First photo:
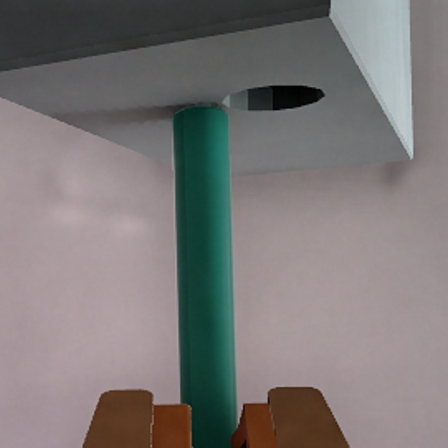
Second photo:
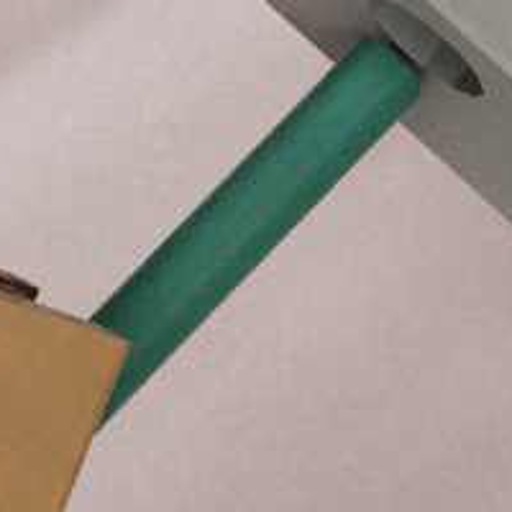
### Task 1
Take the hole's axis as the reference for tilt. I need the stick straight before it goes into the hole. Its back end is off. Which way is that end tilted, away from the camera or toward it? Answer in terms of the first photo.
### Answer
Toward the camera.
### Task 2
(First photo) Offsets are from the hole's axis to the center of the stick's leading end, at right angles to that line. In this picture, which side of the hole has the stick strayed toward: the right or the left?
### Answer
It has strayed toward the left.
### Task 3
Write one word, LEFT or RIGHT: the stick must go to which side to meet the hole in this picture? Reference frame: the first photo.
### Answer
RIGHT
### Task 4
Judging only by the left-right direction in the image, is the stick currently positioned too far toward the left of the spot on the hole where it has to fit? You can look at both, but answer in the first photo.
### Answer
Yes
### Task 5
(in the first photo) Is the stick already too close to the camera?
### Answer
No
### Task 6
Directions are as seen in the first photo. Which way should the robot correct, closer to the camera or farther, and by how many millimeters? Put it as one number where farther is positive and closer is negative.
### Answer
-1.9 mm
